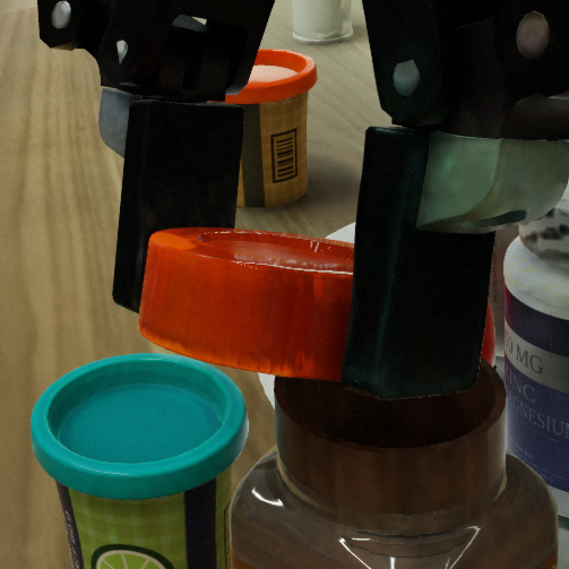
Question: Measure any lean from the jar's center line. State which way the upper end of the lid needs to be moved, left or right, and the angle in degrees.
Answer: Left, 7.7 degrees
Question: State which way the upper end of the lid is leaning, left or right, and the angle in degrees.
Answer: Right, 7.7 degrees
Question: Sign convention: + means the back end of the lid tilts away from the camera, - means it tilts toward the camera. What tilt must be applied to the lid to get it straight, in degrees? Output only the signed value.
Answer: -19.5
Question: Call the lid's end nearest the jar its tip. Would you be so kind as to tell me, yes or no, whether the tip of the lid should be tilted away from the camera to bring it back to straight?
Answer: Yes
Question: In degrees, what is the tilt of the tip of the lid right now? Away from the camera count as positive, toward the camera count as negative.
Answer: -19.5°
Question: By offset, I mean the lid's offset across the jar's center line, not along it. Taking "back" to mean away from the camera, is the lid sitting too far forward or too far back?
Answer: too far forward
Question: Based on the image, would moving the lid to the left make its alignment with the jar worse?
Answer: Yes
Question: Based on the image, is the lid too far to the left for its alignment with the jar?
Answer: Yes
